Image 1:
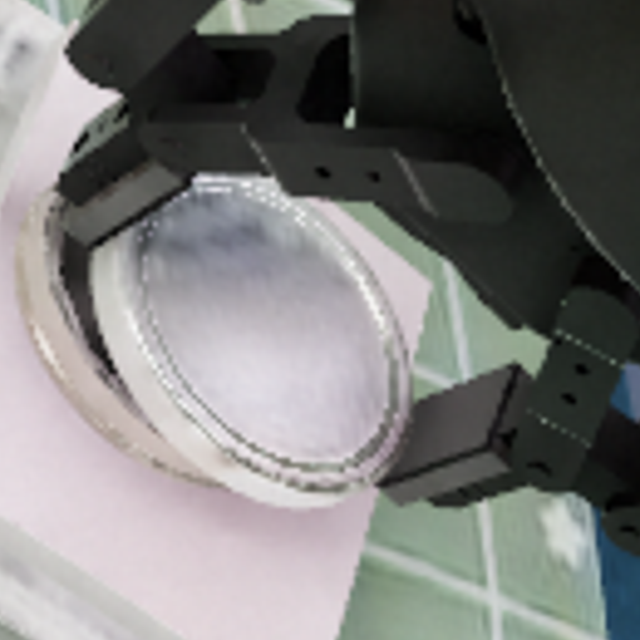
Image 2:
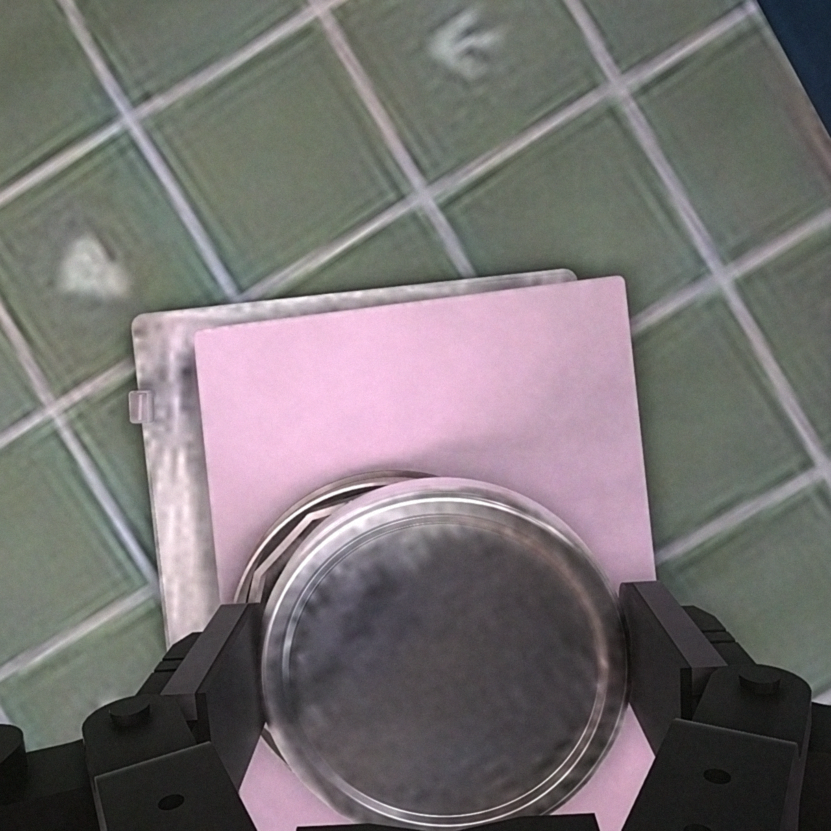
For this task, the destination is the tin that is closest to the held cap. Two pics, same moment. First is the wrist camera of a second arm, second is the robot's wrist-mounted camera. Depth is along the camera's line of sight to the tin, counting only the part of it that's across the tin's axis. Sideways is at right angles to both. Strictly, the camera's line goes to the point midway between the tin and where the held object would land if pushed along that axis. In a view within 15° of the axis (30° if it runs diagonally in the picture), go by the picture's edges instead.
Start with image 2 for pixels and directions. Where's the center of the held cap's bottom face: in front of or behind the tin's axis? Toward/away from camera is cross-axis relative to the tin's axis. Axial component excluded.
in front

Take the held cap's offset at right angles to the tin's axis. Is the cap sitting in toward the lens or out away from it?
in
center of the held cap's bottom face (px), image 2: [442, 652]
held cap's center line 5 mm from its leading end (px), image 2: [443, 664]
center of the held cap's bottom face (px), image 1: [245, 337]
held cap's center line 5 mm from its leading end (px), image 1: [260, 330]
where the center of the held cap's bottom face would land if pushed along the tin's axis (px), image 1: [233, 345]
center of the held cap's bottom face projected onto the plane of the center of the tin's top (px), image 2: [442, 644]
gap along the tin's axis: 4 mm

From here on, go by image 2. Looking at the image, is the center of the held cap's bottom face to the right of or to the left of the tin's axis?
right

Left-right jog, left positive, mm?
10 mm

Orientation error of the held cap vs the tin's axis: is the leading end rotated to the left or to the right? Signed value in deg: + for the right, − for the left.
-1
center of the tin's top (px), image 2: [392, 646]
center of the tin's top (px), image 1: [192, 311]

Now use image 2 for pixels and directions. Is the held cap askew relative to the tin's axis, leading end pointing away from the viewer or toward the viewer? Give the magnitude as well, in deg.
4° toward
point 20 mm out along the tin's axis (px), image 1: [251, 272]

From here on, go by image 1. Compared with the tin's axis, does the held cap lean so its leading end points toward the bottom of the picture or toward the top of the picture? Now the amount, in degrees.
2° up

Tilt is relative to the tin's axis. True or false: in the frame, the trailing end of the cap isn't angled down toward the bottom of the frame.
False
